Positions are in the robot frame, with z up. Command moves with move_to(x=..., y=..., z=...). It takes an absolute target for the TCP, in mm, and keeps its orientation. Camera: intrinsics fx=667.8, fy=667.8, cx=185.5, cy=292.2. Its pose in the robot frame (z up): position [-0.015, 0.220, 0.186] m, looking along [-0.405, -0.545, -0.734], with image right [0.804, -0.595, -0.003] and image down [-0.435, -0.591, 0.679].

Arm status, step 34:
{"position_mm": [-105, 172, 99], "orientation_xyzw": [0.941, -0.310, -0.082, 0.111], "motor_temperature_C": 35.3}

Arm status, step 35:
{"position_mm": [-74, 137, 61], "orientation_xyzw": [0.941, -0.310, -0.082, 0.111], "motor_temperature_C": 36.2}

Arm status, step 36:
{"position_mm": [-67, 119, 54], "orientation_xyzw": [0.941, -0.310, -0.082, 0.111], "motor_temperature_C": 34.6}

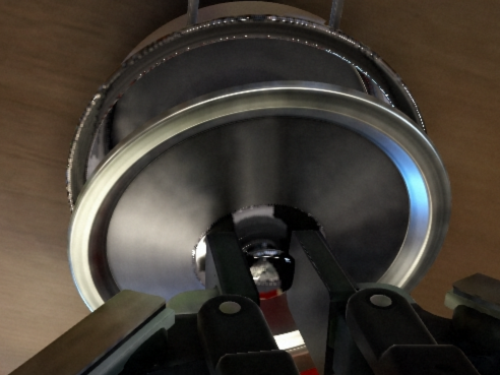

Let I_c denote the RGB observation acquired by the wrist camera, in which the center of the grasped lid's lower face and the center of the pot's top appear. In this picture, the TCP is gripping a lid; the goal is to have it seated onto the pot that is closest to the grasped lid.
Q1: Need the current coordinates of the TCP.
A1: [-67, 119, 54]
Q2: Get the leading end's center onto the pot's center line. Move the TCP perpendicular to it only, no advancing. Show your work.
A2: Now at [-67, 119, 54]
Move by [0, 4, 0]
x: -67 + 0 = -67
y: 119 + 4 = 123
z: 54 + 0 = 54
Answer: move_to(x=-67, y=123, z=54)
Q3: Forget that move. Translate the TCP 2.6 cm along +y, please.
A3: move_to(x=-67, y=145, z=54)
